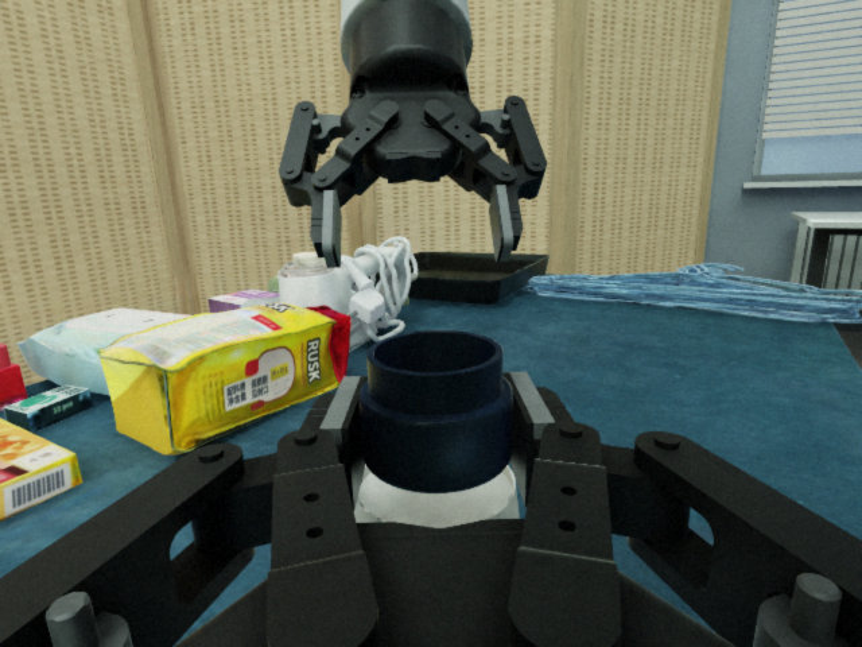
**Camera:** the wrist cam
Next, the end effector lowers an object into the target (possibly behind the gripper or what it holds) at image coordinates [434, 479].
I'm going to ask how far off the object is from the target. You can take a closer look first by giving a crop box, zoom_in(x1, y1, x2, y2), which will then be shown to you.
zoom_in(170, 127, 690, 647)
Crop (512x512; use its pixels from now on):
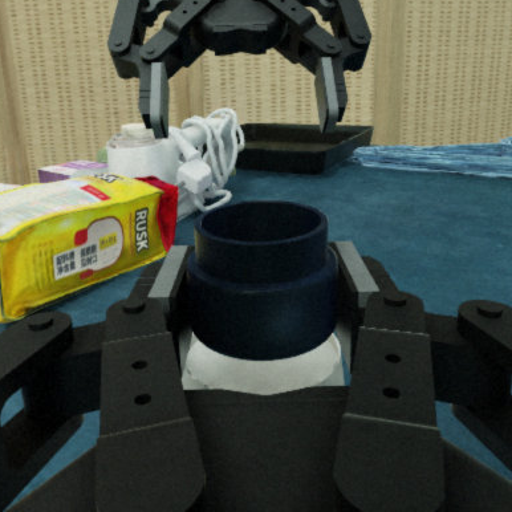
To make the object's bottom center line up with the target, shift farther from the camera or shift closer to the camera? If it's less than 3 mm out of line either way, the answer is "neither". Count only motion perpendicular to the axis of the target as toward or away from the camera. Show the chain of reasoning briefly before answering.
Bottom at (263, 321), target at (260, 347)
Gap along the axis ≈ 21.5 mm
Pushed straight in, it lands at (265, 386)
Its miss has a component of 39.1 px closer to the camera
Scale that way ≈ 1.85 px/mm
Offset = 39.1 / 1.85 = 21.1 mm
=> Farther
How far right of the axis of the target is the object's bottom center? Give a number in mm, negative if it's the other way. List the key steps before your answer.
Bottom at (263, 321), target at (260, 347)
Gap along the axis ≈ 21.5 mm
Pushed straight in, it lands at (265, 386)
Its miss has a component of 3.6 px right
Scale that way ≈ 3.15 px/mm
Offset = 3.6 / 3.15 = 1.1 mm
=> 1.1
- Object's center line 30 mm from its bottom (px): (261, 222)
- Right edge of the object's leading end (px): (335, 319)
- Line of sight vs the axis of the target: 58°
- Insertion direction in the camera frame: [0.03, 0.96, 0.26]
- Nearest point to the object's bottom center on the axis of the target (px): (259, 289)
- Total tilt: 1°
